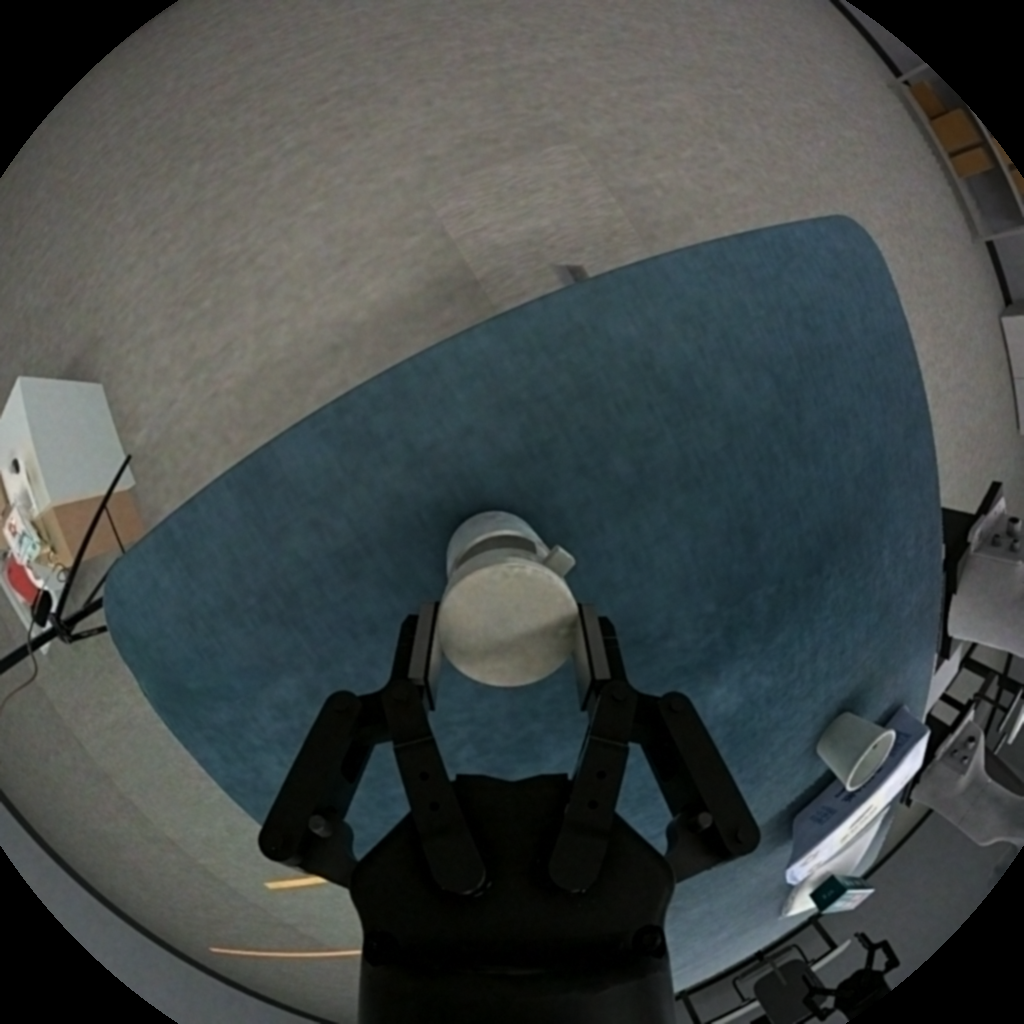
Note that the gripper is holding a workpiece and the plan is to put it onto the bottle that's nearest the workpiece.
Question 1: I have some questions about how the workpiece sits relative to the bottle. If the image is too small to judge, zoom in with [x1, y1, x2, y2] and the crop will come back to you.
[340, 450, 590, 700]
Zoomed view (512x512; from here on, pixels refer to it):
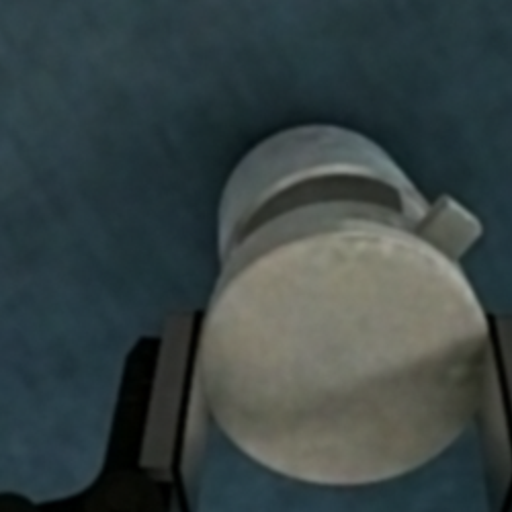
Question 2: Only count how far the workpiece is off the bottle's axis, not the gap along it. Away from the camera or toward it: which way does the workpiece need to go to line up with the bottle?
toward
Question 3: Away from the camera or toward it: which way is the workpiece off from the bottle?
away
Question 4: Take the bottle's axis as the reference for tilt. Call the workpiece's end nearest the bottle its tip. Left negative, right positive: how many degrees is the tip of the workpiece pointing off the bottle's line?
7°
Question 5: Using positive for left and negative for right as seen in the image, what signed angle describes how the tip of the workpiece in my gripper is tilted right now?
-7°
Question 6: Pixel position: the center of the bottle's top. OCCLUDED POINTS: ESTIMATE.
(337, 278)
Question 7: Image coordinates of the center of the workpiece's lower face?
(342, 323)
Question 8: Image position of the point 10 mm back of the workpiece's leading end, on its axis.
(343, 347)
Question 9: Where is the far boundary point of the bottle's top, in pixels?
(373, 376)
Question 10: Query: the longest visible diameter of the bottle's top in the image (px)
234 px
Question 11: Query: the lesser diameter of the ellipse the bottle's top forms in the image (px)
217 px
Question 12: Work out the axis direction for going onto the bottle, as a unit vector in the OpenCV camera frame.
[-0.14, -0.17, 0.97]
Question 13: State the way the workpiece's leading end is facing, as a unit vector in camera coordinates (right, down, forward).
[-0.03, -0.25, 0.97]
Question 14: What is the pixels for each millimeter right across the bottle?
4.8
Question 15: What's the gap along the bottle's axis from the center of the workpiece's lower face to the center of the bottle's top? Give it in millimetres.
6 mm
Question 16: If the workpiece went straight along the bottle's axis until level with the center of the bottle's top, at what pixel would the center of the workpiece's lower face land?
(338, 312)
